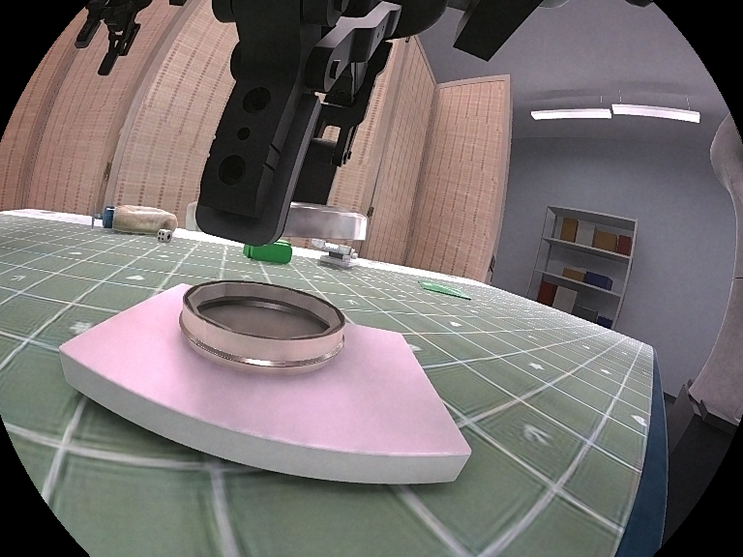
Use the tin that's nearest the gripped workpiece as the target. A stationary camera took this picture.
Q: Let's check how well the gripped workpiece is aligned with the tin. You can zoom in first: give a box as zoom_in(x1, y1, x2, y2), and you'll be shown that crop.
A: zoom_in(160, 90, 460, 390)
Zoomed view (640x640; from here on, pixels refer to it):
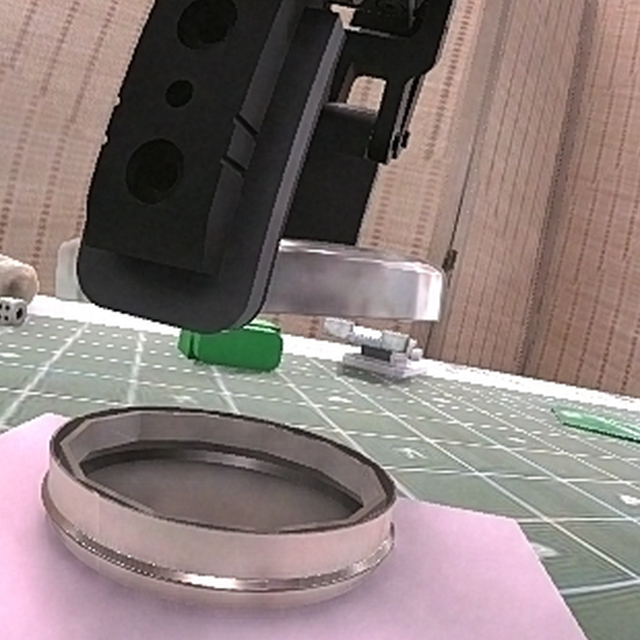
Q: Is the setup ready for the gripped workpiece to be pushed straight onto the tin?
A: Not yet. Tilt the gripped workpiece's top 7 degrees right, pivoting on its lower end. Then push it straight on.
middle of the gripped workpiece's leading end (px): (248, 305)
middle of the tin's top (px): (225, 455)
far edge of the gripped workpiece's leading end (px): (249, 301)
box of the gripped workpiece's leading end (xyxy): [55, 296, 440, 322]
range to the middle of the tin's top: 10.7 cm
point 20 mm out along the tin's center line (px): (242, 345)
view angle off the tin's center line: 72 degrees
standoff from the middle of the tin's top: 27.1 mm
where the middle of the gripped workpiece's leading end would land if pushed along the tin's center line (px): (223, 453)
